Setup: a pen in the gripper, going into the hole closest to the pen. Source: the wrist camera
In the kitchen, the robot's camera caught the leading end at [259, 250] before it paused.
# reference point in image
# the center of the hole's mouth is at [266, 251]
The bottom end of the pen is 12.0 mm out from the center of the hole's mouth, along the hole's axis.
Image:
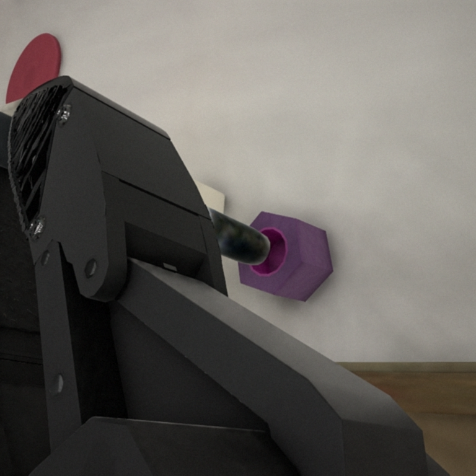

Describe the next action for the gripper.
Tilt the pen's tail end 4.2 degrees toward the bottom of the picture and 4.8 degrees to the near side, pivoting on its leading end. Shift the pen 5.5 mm to the far side. Then push it straight in.
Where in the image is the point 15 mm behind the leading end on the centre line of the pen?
[236, 240]
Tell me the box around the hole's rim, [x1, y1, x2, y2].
[248, 229, 285, 273]
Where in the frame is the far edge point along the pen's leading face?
[248, 247]
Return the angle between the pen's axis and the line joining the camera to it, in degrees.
44.8 degrees
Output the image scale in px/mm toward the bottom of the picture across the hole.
2.2
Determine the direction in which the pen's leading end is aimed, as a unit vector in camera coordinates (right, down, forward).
[0.67, 0.30, 0.68]
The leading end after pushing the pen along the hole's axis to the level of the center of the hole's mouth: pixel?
[275, 255]
